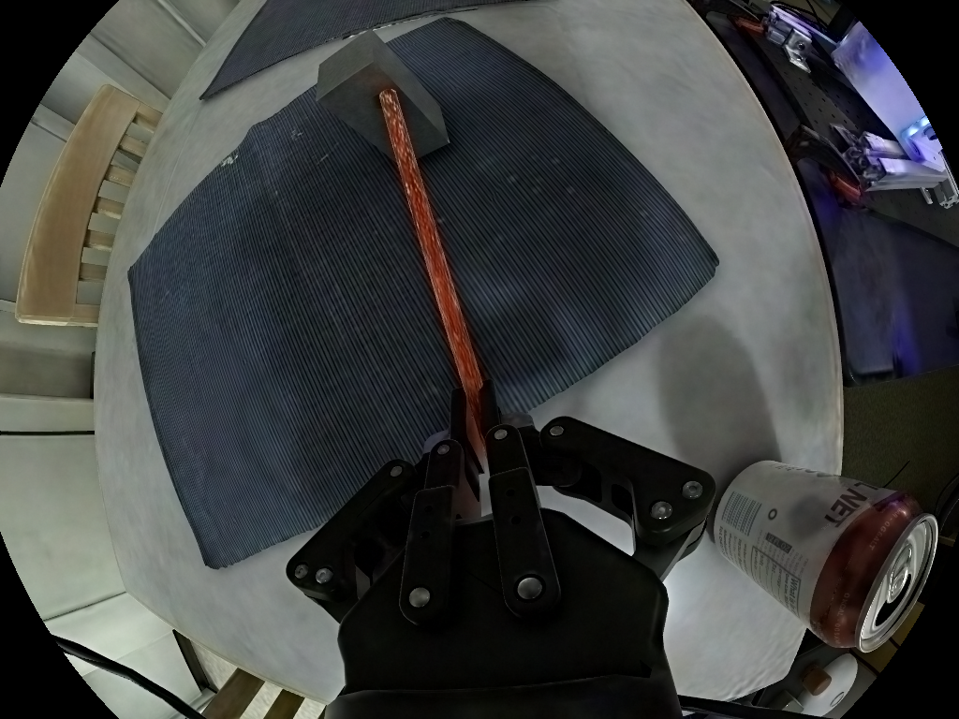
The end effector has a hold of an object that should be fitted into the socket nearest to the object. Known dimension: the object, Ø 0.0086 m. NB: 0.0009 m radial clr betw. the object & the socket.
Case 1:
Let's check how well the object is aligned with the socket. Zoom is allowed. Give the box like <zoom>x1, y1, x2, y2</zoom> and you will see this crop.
<zoom>340, 50, 440, 150</zoom>
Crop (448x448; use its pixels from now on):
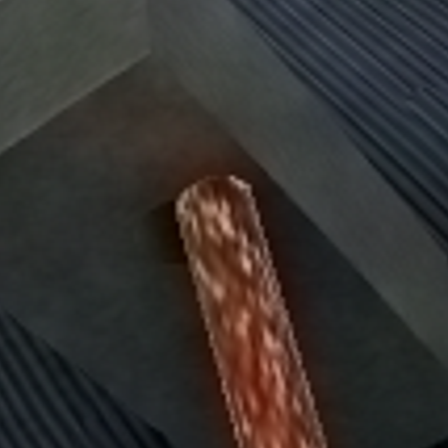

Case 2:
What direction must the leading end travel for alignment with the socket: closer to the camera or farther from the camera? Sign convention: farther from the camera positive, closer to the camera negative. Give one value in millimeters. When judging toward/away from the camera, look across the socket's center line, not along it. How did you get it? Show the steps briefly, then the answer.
Leading end at (212, 198), socket at (180, 232)
Gap along the axis ≈ 2.6 mm
Pushed straight in, it lands at (210, 186)
Its miss has a component of 40.4 px closer to the camera
Scale that way ≈ 6.26 px/mm
Offset = 40.4 / 6.26 = 6.5 mm
=> 6.5

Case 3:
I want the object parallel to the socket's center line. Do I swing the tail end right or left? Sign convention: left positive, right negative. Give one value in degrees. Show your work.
Leading end at (212, 198)
20 mm back along its center line: (248, 325)
If it were straight, that would be at (226, 303)
The difference has a component of 19.2 px right
At about 9.39 px/mm, that's 19.2 / 9.39 = 2.0 mm
Its tail end leans asin(2.0 / 20) = 6° that way, so its leading end points left
=> 6

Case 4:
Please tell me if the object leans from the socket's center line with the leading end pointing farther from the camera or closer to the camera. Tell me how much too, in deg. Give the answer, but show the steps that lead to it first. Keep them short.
Leading end at (212, 198)
20 mm back along its center line: (248, 325)
If it were straight, that would be at (226, 303)
The difference has a component of 28.6 px farther from the camera
At about 6.48 px/mm, that's 28.6 / 6.48 = 4.4 mm
Its tail end leans asin(4.4 / 20) = 13° that way, so its leading end points closer to the camera
=> Closer, 13°

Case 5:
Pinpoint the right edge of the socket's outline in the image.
(224, 224)

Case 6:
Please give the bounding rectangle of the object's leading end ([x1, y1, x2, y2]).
[175, 174, 249, 222]

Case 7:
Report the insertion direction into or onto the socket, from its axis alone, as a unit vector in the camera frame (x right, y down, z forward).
[-0.22, -0.97, 0.13]

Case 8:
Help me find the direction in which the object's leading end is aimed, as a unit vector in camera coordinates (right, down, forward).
[-0.29, -0.95, -0.11]
